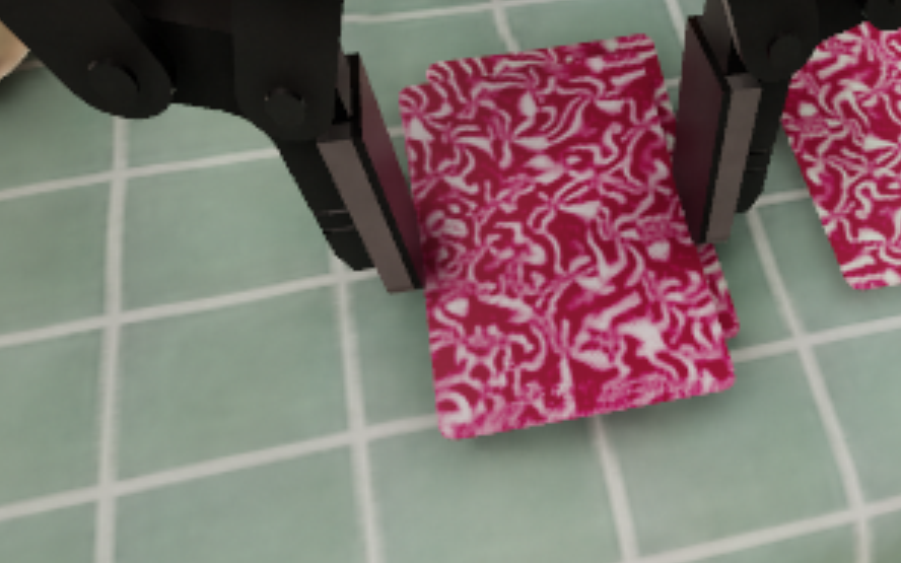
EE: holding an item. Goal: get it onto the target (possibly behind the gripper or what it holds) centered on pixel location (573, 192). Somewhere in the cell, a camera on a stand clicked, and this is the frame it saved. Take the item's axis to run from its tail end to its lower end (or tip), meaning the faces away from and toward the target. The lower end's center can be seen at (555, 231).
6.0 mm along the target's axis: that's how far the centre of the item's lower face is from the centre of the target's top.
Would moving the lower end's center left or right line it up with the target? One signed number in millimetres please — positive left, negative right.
-5
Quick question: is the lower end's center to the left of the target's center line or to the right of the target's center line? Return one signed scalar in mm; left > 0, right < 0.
5
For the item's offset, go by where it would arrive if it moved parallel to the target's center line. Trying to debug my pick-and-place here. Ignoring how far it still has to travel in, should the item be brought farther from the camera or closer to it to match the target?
Farther
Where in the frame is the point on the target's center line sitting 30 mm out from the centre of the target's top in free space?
(566, 87)
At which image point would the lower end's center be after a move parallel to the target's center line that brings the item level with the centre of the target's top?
(557, 247)
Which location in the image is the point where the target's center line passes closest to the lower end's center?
(571, 175)
